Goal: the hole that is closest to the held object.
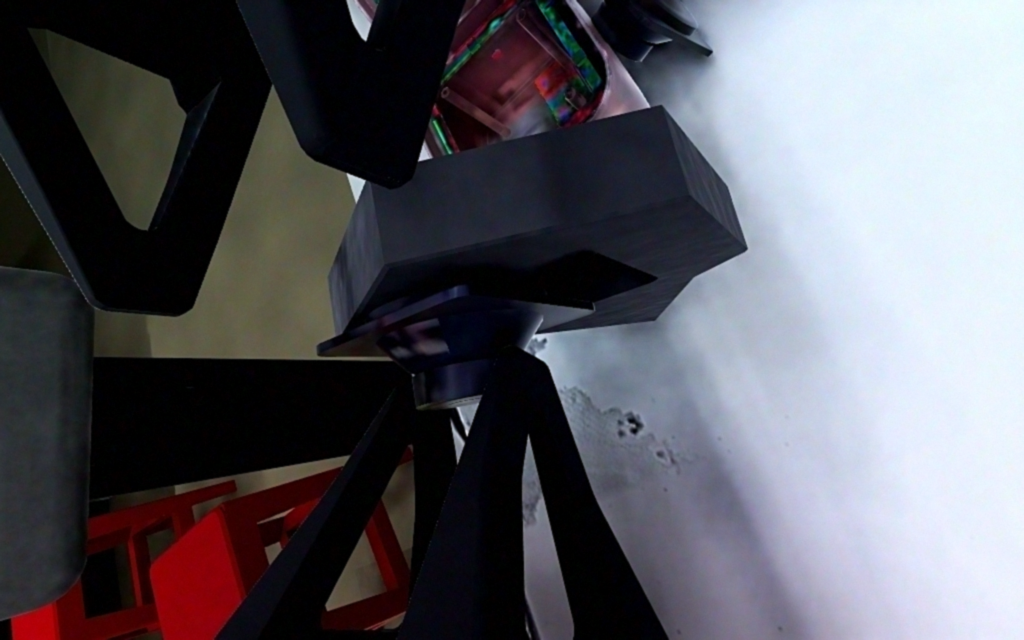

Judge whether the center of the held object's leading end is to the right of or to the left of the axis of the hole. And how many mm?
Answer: 22.8 mm left

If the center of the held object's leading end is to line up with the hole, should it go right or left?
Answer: right

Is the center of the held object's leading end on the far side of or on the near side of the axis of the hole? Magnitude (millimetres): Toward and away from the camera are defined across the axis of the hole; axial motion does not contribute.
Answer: 12.8 mm to the near side

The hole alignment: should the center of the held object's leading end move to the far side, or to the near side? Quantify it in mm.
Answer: 12.8 mm to the far side

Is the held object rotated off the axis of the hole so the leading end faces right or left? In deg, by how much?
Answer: 1.8 deg right

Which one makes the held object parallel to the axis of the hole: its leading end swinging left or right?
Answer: left

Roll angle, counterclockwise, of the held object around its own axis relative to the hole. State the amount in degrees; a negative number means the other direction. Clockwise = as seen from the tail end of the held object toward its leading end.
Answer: 5.0
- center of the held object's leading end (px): (456, 306)
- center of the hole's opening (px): (541, 298)
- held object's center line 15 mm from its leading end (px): (466, 363)
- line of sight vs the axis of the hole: 76.1 deg
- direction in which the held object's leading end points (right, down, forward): [-0.18, -0.96, 0.20]
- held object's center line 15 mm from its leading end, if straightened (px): (468, 362)
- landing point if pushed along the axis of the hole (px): (456, 304)
